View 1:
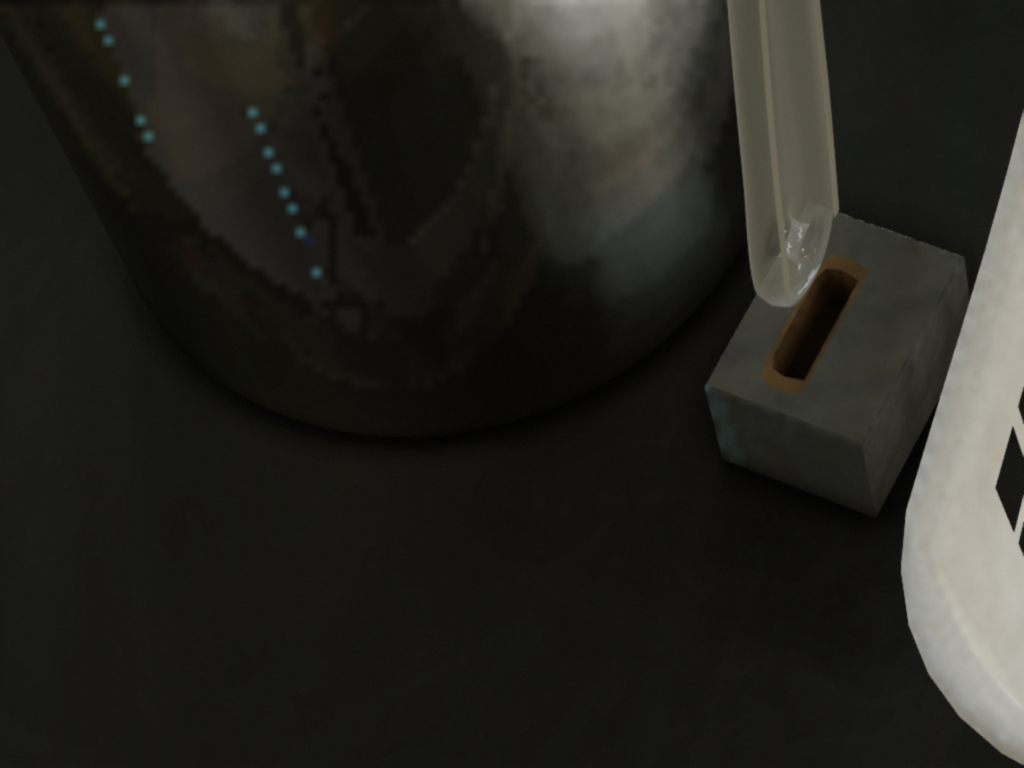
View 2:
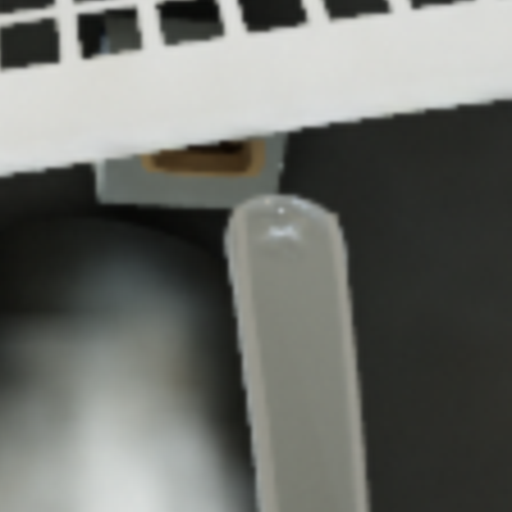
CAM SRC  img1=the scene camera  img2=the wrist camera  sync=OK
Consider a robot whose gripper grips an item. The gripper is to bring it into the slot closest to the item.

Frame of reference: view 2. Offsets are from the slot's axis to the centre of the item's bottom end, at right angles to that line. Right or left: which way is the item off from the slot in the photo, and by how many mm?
Right, 13 mm
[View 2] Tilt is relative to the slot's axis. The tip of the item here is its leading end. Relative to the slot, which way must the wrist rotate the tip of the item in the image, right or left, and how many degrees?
Left, 4 degrees
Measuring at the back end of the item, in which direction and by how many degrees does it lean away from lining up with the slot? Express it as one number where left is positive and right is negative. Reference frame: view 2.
+4°
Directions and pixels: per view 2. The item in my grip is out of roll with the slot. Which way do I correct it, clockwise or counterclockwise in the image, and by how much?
Clockwise, by 2°.
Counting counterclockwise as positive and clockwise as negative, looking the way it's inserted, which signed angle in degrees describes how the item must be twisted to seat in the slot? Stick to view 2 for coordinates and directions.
-2°
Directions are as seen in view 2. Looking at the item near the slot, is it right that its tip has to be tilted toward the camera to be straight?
Yes
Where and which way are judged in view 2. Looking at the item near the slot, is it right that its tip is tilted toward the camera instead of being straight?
No
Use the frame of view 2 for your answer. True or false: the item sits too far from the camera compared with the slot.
False
